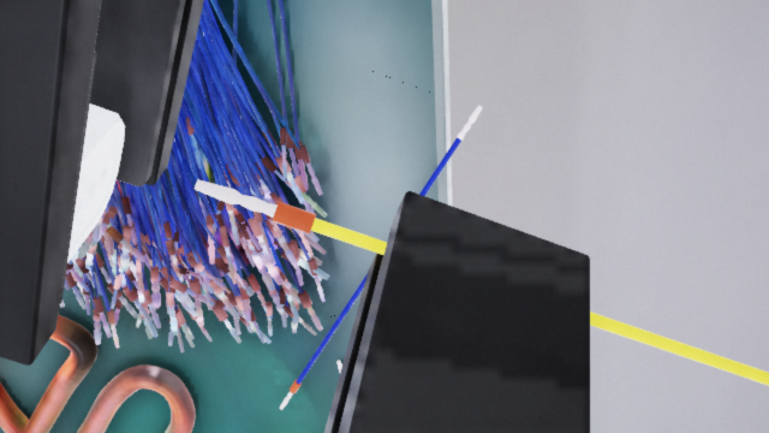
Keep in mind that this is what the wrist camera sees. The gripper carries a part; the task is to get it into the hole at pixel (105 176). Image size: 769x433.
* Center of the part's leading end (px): [196, 184]
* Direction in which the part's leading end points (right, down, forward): [-0.94, -0.32, -0.10]
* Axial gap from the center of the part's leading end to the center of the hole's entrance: 13 mm
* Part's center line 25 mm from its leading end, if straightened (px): [359, 241]
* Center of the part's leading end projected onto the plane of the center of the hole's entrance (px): [111, 154]

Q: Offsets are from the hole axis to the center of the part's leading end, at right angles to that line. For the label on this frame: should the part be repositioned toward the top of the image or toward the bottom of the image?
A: Bottom

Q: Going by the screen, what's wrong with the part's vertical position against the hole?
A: It's high

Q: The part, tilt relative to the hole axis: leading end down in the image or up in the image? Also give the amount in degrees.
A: 1° down
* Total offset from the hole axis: 3 mm
